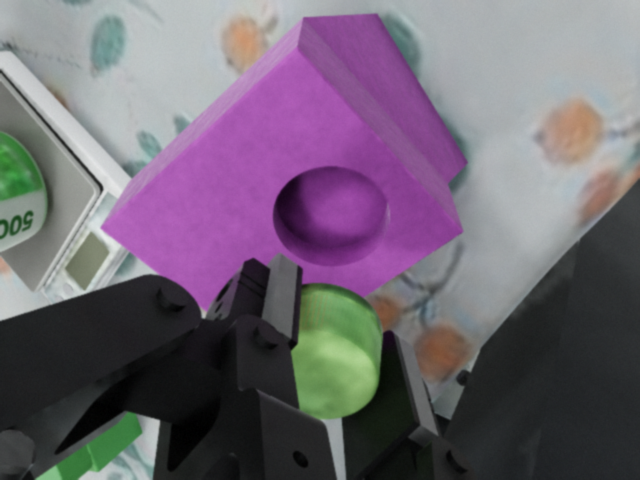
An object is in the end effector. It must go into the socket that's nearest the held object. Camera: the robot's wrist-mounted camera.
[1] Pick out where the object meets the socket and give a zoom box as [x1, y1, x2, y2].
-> [140, 60, 480, 400]
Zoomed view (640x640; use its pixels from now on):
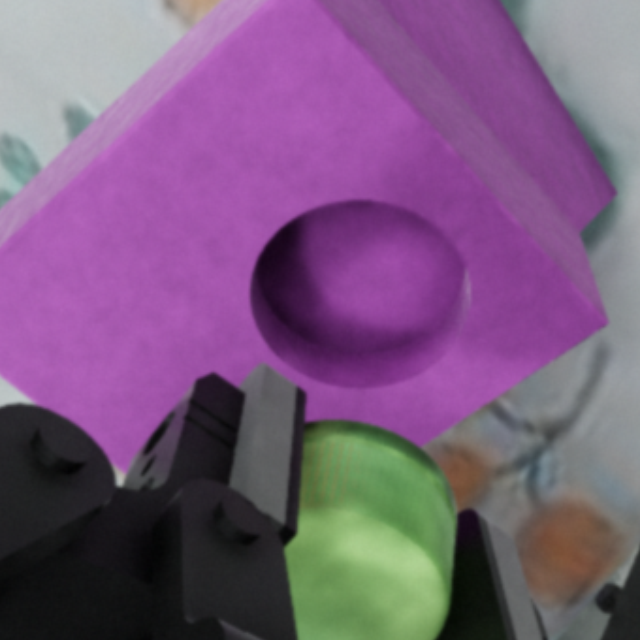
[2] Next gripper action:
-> Tilt the object's back end 6 deg right, pivoting on its leading end. Move the object 1.4 mm right and 13.0 mm to the near side. Then slide it straight in.
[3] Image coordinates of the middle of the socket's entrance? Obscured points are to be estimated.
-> (359, 299)
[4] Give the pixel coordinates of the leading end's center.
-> (344, 508)
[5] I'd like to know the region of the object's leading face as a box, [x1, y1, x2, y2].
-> [234, 418, 457, 588]
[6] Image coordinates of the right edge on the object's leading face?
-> (456, 518)
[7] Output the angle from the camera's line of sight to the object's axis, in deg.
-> 42
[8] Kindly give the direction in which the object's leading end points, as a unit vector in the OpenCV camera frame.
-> [0.12, -0.54, 0.83]
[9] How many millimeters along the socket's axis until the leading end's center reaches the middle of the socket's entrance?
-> 33.1 mm
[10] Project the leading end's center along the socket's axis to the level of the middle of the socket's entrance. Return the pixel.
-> (349, 368)
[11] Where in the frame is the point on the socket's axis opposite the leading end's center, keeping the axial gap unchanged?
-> (357, 433)
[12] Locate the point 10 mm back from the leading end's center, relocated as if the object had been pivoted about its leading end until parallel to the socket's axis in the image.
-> (343, 561)
